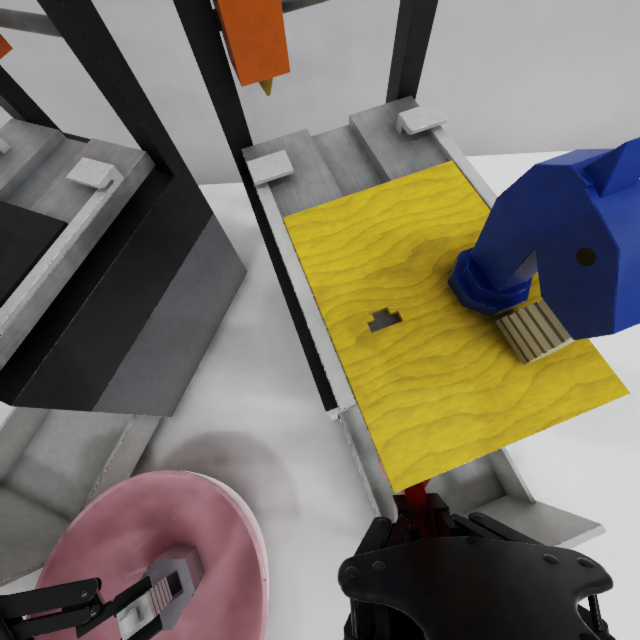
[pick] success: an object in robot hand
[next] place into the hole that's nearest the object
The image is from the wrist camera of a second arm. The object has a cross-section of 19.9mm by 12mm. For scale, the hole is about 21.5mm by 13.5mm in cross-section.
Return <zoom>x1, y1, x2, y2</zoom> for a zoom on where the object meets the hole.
<zoom>120, 540, 220, 640</zoom>
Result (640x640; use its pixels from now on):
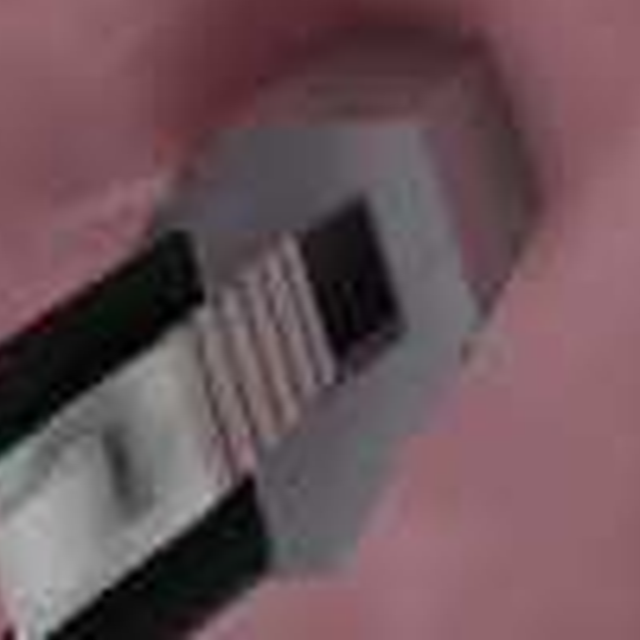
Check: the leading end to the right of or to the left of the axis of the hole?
Left
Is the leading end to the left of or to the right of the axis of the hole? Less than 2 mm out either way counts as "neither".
Left
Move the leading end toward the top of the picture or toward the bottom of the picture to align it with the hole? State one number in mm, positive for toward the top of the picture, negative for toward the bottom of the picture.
-0.3
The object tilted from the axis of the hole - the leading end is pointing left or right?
Right
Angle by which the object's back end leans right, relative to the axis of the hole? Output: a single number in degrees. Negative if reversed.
-4
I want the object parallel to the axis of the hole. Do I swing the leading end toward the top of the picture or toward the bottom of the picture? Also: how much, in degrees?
1 deg down
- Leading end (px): (200, 388)
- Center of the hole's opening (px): (271, 343)
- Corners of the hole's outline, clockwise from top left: (132, 350), (363, 189), (407, 336), (172, 510)
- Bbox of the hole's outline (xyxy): [132, 189, 407, 510]
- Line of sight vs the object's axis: 16 deg
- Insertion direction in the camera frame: [-0.26, 0.54, 0.80]
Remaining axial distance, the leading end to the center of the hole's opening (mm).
Hard to tell when looking along the axis: roughly 9 to 37 mm. A side view would settle it.
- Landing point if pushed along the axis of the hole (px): (241, 340)
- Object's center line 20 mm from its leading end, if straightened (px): (148, 448)
